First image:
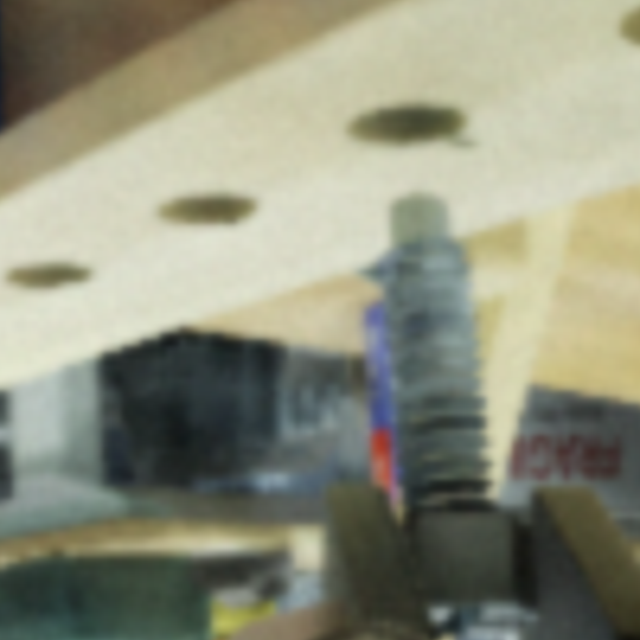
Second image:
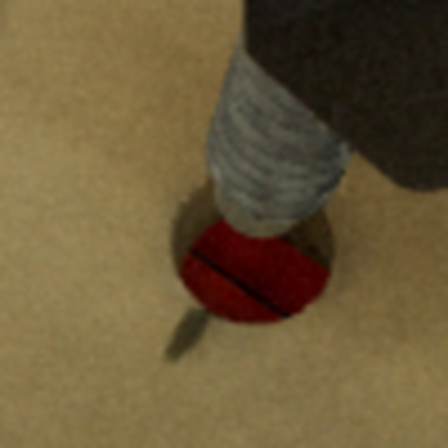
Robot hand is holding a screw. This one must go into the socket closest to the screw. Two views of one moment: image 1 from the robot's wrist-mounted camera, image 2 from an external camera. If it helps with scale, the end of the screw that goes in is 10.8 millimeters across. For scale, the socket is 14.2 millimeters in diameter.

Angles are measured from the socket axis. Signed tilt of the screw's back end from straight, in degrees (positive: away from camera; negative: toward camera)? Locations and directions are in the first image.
-10°

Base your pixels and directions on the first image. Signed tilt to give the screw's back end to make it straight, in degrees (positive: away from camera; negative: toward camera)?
+10°

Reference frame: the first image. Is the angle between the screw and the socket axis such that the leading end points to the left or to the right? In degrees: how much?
Left, 1 degree

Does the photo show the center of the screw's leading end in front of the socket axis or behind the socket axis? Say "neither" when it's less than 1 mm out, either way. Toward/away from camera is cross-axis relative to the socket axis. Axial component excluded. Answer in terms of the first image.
neither
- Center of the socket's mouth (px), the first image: (408, 126)
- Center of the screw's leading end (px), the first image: (417, 204)
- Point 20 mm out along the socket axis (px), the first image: (422, 283)
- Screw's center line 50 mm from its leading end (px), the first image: (457, 612)
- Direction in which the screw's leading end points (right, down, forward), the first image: [-0.03, -0.98, 0.20]
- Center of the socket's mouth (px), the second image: (253, 244)
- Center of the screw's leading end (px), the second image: (257, 199)
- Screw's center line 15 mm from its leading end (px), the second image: (289, 116)
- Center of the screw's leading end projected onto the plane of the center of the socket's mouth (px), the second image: (258, 246)
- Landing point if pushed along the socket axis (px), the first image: (410, 125)

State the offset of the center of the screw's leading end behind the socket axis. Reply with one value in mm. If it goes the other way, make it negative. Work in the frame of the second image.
-0.2
